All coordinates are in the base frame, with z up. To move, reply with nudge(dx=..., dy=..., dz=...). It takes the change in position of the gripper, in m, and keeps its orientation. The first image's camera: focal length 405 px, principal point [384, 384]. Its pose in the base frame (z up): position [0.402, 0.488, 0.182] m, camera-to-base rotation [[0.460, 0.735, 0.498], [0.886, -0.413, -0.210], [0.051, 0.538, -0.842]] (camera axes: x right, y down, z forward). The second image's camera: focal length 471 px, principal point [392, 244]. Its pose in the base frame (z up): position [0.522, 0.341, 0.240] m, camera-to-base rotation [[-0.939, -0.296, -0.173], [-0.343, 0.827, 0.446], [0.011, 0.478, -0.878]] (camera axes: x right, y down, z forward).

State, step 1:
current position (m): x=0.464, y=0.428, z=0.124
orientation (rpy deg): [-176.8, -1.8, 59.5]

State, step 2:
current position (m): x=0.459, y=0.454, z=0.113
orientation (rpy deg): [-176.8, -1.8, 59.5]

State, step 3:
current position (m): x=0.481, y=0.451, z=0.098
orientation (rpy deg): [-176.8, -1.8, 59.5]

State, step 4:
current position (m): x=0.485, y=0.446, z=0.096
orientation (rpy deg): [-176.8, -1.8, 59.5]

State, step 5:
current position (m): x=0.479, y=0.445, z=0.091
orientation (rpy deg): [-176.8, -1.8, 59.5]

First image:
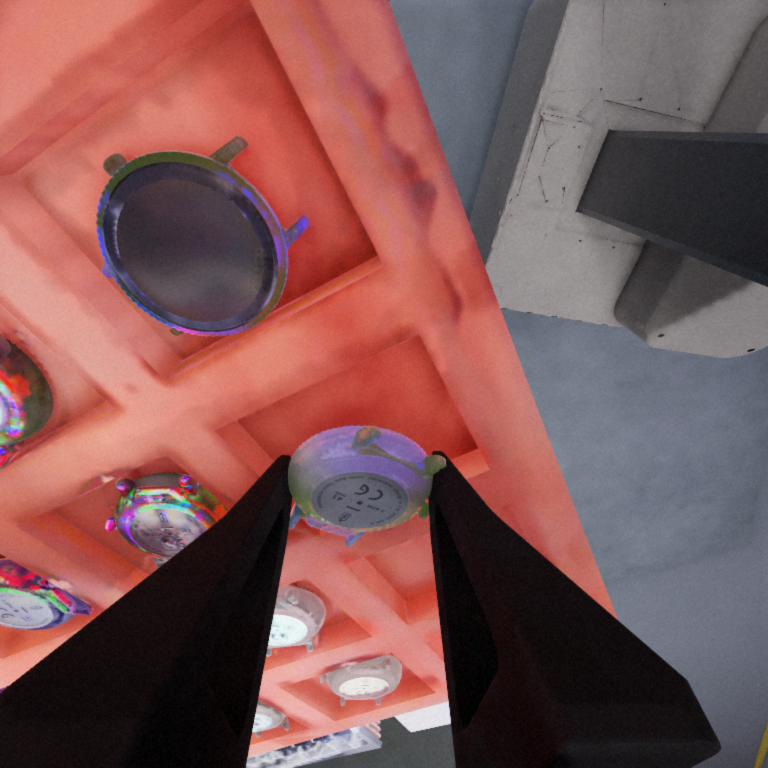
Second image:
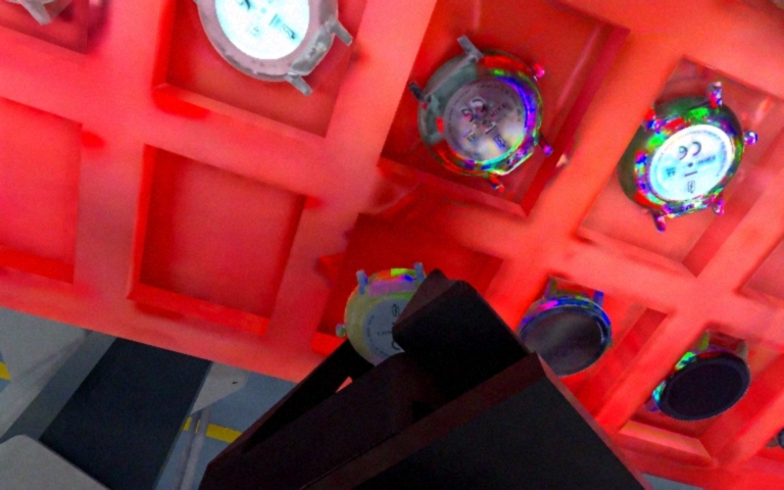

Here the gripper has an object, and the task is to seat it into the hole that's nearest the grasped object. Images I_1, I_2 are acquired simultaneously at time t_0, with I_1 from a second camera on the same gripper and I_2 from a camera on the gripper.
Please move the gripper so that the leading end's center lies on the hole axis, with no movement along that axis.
nudge(dx=-0.001, dy=0.000, dz=0.000)

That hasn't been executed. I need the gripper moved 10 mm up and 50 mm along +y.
nudge(dx=0.000, dy=0.050, dz=0.010)

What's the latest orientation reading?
[-176.8, -1.8, 59.5]
